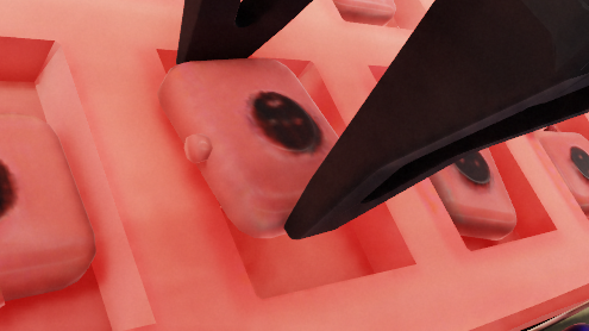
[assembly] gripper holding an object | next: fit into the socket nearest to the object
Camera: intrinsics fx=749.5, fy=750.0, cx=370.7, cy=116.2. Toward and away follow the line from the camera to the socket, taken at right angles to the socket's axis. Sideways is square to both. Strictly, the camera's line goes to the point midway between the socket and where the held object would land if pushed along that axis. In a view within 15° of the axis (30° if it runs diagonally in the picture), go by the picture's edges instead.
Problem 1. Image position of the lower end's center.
(256, 151)
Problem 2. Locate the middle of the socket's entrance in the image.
(290, 160)
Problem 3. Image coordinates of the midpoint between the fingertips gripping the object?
(251, 146)
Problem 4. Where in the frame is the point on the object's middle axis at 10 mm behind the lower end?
(278, 121)
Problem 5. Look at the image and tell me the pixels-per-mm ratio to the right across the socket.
4.4
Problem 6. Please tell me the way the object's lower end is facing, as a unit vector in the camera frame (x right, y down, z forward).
[-0.55, 0.65, 0.53]
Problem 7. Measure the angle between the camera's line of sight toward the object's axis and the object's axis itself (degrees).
50
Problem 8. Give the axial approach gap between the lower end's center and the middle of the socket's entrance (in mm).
3.9
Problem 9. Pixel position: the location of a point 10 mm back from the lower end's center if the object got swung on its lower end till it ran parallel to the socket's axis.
(281, 124)
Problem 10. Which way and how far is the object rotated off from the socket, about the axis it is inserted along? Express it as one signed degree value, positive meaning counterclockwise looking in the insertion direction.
+7°
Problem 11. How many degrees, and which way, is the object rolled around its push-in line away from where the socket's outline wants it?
7° counterclockwise.
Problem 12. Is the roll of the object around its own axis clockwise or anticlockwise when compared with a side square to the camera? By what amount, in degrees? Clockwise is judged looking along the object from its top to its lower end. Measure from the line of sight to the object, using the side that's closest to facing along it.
31 deg clockwise
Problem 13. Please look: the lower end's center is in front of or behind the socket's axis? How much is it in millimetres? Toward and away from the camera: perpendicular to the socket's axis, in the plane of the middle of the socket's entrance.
10.3 mm in front
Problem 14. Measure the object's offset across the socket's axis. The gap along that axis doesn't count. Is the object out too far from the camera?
No
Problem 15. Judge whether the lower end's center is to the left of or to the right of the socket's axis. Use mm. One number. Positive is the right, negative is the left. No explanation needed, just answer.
-6.7
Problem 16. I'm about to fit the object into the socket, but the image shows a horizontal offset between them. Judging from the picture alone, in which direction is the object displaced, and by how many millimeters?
Left, 6.7 mm.
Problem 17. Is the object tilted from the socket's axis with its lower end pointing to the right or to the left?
Right
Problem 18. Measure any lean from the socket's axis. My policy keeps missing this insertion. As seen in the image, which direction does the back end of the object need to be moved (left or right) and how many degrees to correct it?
Right, 5 degrees
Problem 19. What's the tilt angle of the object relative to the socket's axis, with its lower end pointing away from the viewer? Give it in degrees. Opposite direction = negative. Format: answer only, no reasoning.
-1
